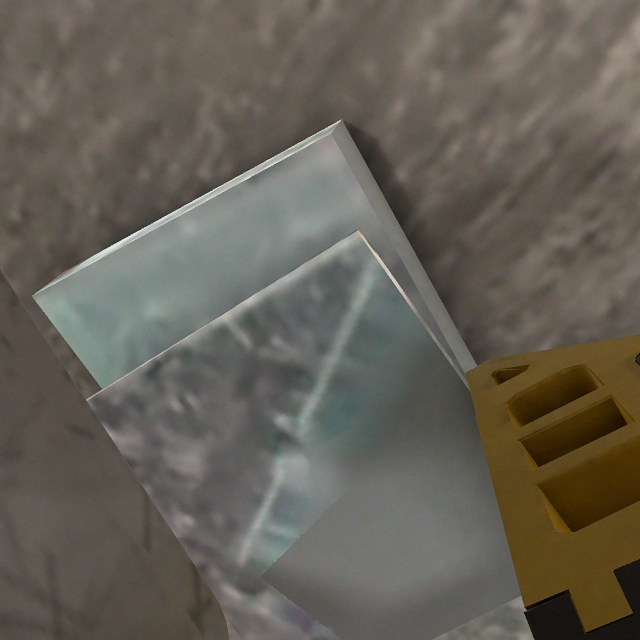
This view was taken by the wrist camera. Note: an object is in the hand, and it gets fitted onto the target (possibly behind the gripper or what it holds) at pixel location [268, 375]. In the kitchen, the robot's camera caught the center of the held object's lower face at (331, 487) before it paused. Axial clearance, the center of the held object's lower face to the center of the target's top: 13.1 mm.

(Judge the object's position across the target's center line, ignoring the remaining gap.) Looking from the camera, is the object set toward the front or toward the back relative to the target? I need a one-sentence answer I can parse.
It is set toward the back.

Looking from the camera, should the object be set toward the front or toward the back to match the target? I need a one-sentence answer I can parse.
It should be set toward the front.

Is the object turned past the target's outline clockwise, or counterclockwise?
counterclockwise

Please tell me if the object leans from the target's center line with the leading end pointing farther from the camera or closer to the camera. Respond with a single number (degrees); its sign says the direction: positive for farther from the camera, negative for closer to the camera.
8

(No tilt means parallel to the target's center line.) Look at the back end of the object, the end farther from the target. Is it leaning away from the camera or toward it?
Toward it

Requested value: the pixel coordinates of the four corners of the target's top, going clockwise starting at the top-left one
(28, 298), (328, 123), (511, 452), (226, 553)

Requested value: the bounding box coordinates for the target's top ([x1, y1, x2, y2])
[28, 123, 511, 553]

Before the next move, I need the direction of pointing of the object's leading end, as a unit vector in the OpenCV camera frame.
[0.14, -0.31, 0.94]

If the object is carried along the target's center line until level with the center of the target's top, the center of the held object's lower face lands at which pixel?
(340, 444)

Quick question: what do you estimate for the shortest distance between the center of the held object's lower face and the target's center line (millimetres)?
20.2
